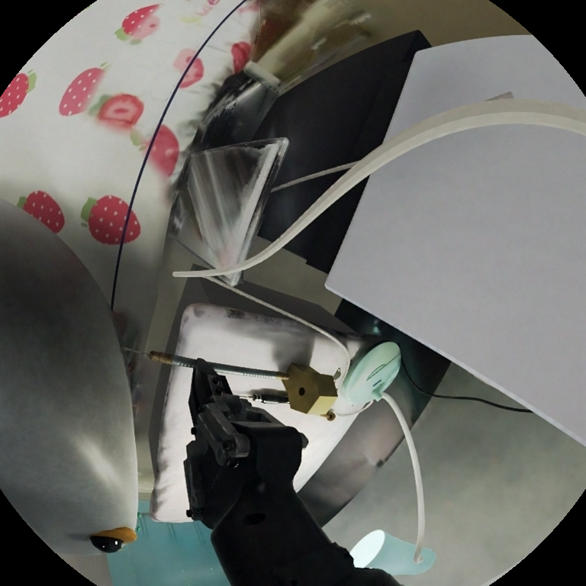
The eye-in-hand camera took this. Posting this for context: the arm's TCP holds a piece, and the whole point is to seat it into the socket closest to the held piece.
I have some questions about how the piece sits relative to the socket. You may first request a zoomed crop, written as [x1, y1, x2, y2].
[250, 320, 350, 420]
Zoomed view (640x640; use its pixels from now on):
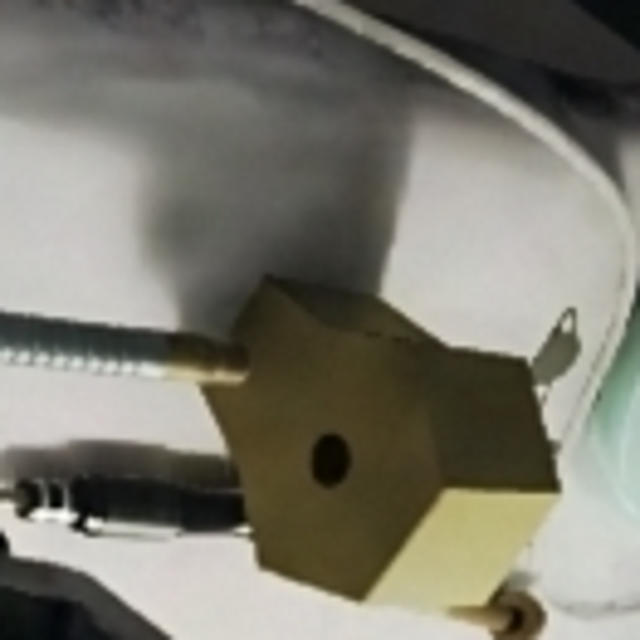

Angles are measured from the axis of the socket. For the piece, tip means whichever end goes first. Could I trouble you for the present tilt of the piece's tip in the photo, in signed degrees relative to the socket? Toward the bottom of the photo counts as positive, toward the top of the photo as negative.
-3°
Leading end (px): (241, 362)
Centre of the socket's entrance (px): (330, 460)
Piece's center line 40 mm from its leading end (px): (35, 341)
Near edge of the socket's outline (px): (350, 463)
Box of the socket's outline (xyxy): [310, 433, 350, 487]
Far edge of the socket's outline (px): (310, 457)
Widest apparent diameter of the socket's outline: 55 px
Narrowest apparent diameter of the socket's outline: 39 px
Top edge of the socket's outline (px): (333, 432)
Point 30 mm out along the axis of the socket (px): (193, 447)
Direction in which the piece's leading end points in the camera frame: [0.75, 0.28, 0.60]
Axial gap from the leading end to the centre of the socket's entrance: 19.0 mm
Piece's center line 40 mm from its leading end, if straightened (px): (39, 329)
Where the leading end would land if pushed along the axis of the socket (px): (323, 374)
